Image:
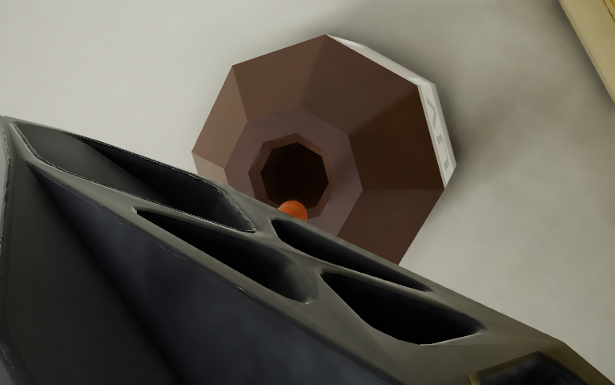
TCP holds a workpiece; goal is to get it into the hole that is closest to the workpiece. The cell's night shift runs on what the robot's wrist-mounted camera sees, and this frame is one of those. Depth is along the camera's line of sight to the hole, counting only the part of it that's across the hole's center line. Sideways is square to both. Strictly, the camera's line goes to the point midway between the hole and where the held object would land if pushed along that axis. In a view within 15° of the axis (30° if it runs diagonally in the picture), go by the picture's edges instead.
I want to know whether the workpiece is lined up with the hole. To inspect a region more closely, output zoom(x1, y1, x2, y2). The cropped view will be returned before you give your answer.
zoom(210, 80, 420, 290)
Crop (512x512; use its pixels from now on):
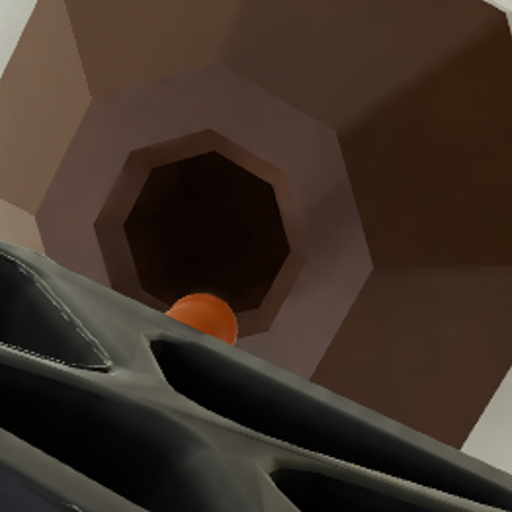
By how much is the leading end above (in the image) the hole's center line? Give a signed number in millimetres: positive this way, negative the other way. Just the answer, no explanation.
-5.1
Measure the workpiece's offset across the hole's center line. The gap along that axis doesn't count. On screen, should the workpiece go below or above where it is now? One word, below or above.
above
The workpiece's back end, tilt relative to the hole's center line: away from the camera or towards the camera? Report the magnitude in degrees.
0°
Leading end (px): [211, 322]
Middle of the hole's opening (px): [199, 241]
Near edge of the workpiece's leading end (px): [239, 307]
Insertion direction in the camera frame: [0.28, -0.16, 0.95]
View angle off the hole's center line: 19°
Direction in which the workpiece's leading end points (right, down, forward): [0.28, -0.16, 0.95]
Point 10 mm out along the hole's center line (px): [149, 264]
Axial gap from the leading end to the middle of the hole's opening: 5.0 mm
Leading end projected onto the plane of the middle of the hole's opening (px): [233, 308]
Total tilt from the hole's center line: 0°
